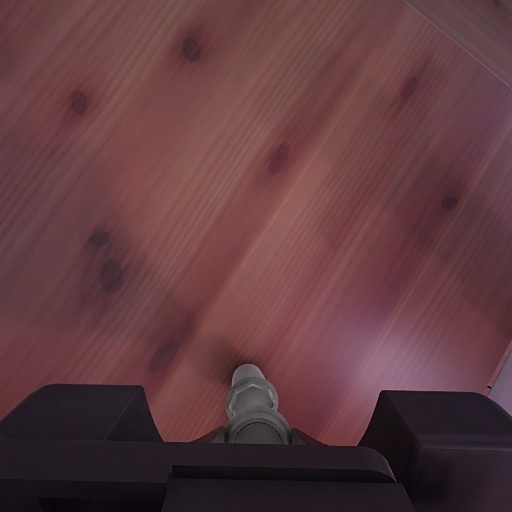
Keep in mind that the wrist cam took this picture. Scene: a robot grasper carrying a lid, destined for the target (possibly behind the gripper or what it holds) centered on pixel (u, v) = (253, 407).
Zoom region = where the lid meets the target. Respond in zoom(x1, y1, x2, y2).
zoom(160, 300, 340, 480)
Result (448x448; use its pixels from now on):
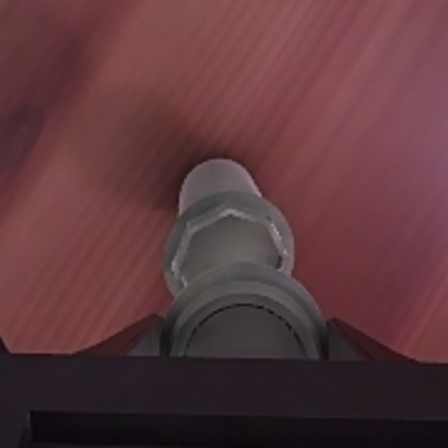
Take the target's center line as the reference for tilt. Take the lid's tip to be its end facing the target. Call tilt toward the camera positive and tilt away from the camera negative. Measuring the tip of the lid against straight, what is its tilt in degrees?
-7°
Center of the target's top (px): (231, 266)
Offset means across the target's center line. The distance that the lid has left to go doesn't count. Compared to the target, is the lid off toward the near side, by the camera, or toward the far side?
Toward the near side, 2.2 mm.
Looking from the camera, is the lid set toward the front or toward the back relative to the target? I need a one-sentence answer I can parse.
It is set toward the front.
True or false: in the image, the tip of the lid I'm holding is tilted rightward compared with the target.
True
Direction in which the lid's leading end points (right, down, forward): [0.01, 0.08, 1.00]
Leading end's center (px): (244, 350)
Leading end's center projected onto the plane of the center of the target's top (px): (226, 259)
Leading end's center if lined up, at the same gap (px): (250, 359)
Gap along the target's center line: 0.0328 m
